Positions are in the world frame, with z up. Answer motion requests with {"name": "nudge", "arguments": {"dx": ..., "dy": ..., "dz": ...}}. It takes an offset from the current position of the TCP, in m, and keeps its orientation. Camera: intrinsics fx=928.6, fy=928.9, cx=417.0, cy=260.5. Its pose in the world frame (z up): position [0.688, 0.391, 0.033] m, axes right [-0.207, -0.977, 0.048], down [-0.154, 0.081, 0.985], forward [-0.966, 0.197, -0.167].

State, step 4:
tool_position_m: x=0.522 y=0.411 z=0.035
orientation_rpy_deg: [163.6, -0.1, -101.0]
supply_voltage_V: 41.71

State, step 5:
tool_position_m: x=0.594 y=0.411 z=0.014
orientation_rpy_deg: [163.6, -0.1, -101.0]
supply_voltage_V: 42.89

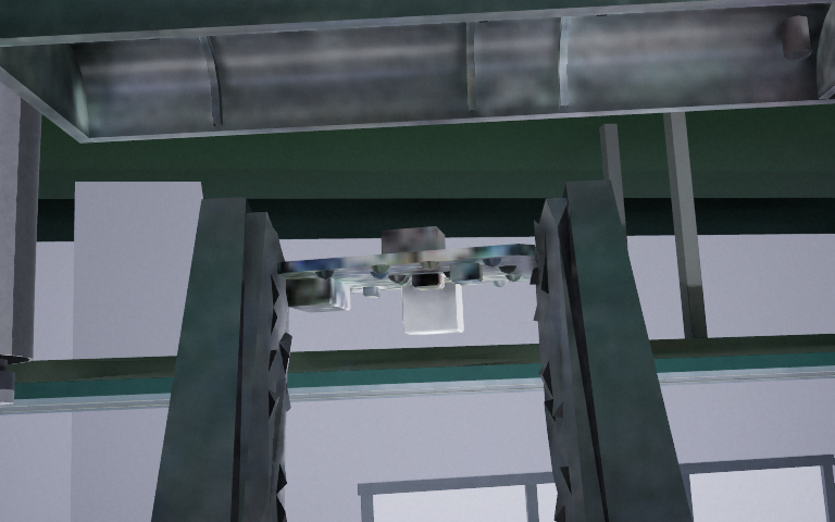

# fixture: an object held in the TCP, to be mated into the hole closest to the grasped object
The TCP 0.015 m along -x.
{"name": "nudge", "arguments": {"dx": -0.015, "dy": 0.000, "dz": 0.000}}
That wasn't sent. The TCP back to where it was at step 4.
{"name": "nudge", "arguments": {"dx": -0.072, "dy": 0.000, "dz": 0.021}}
